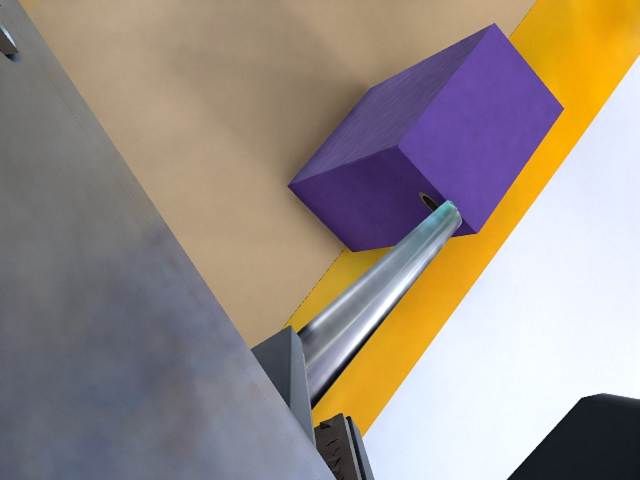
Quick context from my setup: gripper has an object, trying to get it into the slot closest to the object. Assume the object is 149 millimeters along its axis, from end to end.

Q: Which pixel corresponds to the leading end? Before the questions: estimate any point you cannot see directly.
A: (455, 210)

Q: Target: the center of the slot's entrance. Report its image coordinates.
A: (437, 210)

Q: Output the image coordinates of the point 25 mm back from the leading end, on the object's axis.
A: (409, 258)

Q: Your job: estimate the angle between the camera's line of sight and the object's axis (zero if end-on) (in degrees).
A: 42

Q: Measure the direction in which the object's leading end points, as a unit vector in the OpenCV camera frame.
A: [0.58, -0.52, 0.63]

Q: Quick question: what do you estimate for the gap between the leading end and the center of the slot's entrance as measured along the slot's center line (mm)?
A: 1.1

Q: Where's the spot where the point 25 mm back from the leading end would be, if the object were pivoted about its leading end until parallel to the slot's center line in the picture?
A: (407, 278)

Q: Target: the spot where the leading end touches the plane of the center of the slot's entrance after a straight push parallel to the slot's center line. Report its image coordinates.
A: (457, 207)

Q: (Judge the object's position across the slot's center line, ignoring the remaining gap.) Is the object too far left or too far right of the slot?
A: right

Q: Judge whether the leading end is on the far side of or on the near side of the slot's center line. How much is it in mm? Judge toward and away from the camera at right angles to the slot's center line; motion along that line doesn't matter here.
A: 8.4 mm to the near side

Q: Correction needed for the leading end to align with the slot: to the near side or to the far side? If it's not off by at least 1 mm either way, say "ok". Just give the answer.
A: far side

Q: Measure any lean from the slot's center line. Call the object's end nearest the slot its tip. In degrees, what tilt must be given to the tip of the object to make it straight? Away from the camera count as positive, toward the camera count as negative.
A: -19°

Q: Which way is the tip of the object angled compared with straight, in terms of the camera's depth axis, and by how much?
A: Away from the camera, 19°
